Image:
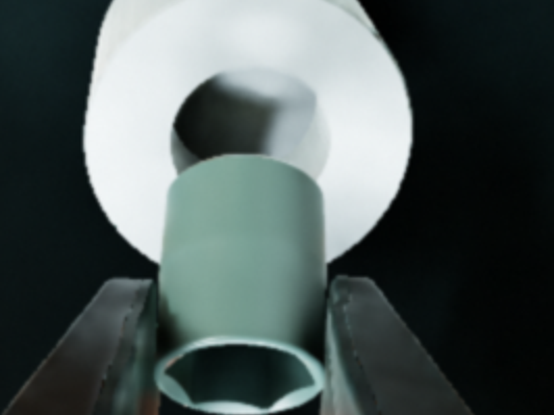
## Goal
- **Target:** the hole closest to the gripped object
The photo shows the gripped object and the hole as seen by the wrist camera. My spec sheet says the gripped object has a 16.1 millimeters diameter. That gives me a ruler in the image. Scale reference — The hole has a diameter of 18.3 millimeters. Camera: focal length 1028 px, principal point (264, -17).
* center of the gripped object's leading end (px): (245, 196)
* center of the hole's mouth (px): (251, 141)
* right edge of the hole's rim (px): (330, 125)
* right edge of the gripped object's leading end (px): (323, 193)
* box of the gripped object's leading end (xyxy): [166, 151, 323, 237]
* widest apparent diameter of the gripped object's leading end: 157 px
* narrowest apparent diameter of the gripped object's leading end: 86 px
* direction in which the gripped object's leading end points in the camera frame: [0.01, -0.71, 0.70]
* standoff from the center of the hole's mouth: 11.6 mm
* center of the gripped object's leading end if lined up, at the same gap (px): (261, 189)
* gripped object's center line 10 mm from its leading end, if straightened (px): (254, 247)
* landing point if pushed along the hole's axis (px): (236, 148)

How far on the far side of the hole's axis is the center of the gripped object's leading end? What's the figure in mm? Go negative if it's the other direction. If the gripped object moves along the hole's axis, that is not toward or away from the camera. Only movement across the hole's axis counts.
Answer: 0.4

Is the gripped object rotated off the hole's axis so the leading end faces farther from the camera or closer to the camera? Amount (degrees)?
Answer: 29° closer

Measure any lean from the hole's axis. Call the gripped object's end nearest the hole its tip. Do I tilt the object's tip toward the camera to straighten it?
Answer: No.

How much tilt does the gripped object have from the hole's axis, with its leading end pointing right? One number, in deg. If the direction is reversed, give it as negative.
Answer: 11

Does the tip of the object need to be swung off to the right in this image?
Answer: No.
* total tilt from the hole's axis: 30°
